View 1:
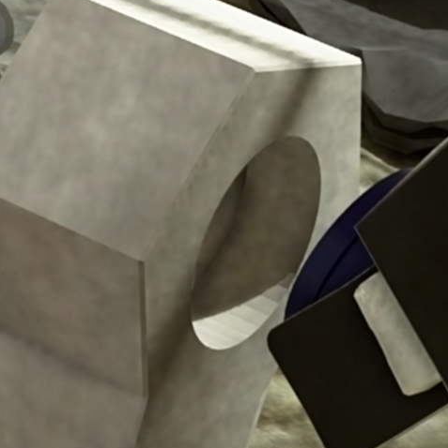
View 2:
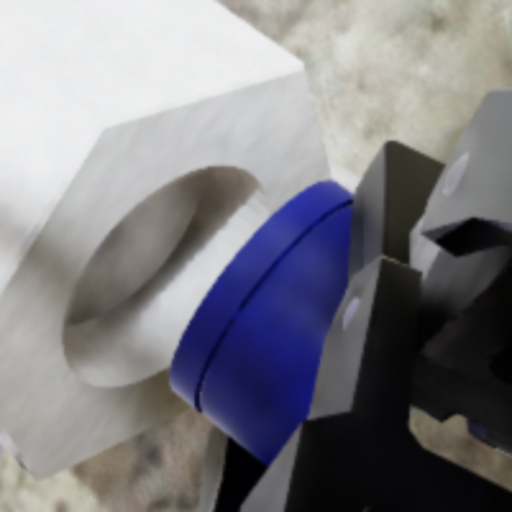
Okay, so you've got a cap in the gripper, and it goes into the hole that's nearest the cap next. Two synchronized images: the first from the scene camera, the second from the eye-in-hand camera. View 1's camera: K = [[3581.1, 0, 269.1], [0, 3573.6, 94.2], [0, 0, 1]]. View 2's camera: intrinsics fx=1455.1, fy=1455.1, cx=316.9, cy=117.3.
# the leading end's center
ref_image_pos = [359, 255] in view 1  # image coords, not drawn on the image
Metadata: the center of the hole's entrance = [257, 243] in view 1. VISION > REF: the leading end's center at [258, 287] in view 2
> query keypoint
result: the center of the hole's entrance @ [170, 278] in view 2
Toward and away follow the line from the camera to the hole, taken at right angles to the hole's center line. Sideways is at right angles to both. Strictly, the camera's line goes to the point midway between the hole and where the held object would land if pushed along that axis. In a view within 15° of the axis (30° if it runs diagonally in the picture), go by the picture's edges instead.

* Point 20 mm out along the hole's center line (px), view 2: [277, 371]
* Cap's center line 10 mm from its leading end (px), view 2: [322, 337]
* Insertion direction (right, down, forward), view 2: [-0.69, -0.50, 0.53]
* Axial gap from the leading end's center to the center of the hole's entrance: 13.0 mm
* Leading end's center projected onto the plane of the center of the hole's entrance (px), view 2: [189, 229]
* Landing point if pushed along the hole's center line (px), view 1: [285, 223]

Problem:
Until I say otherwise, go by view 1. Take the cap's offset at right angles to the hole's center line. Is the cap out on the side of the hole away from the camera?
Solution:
Yes

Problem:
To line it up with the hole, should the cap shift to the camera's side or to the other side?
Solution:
the camera's side

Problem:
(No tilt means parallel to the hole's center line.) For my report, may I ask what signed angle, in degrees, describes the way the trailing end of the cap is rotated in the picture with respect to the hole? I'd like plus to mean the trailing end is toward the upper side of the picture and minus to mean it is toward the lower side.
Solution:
-14°

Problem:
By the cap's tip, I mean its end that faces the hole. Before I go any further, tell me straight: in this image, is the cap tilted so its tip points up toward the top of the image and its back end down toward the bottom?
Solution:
Yes
